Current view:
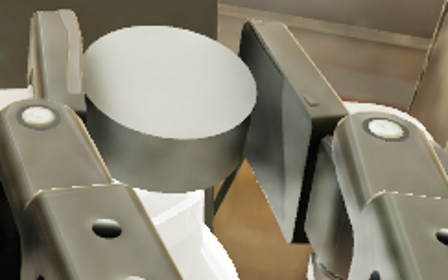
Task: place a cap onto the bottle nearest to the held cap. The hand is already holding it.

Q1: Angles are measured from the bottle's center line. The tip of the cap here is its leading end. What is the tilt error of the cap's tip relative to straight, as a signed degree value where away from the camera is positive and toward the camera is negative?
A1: -4°
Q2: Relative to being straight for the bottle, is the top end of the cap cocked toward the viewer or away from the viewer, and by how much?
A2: Away from the viewer, 4°
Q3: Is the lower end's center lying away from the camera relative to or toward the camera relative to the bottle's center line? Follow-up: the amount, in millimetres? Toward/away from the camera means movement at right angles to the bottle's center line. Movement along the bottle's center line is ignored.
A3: 7.0 mm away
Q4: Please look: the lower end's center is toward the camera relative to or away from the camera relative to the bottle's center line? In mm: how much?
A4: 7.0 mm away
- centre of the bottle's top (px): (134, 167)
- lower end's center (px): (157, 131)
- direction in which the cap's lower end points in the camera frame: [-0.06, 0.83, 0.56]
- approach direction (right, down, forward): [-0.03, 0.78, 0.62]
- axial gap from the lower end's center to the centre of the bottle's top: 2.4 mm
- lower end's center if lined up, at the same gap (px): (135, 157)
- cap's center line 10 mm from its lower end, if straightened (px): (164, 89)
